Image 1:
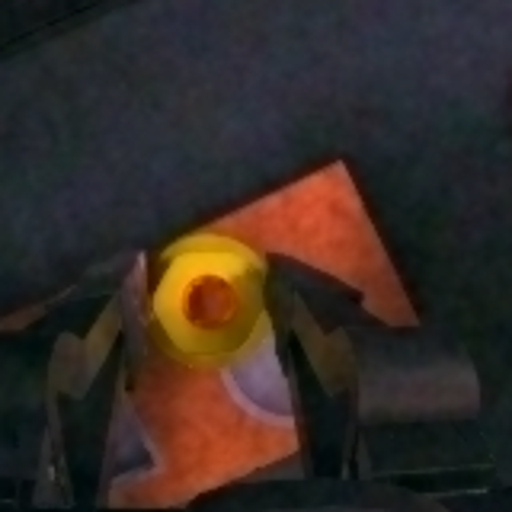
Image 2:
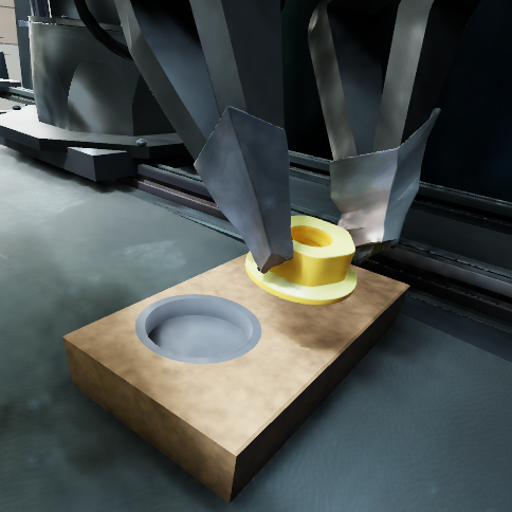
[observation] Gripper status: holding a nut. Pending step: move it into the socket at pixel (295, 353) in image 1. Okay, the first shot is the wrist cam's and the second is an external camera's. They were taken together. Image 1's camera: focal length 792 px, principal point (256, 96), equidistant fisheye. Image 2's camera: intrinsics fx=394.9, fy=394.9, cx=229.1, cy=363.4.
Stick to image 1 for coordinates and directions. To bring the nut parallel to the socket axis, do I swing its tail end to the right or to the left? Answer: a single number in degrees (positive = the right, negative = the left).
0

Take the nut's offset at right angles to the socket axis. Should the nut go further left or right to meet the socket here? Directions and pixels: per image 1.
right

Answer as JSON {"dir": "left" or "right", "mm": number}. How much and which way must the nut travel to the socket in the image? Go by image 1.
{"dir": "right", "mm": 25.3}

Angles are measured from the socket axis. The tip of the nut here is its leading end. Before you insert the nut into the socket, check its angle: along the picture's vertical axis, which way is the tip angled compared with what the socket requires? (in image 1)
Down

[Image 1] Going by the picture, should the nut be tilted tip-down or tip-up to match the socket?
tip-up

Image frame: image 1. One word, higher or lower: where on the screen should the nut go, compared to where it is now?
lower

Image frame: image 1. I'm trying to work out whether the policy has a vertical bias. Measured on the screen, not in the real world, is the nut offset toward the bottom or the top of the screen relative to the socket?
Top
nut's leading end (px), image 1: (208, 301)
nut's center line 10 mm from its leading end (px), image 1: (208, 302)
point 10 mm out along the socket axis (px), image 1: (299, 359)
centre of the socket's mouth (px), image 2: (199, 324)
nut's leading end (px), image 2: (299, 273)
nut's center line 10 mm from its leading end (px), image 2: (308, 244)
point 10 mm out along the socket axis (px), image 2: (200, 300)
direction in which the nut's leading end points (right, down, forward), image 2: [-0.13, 0.72, 0.68]
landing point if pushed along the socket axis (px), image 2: (286, 339)
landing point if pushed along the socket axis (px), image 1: (208, 292)
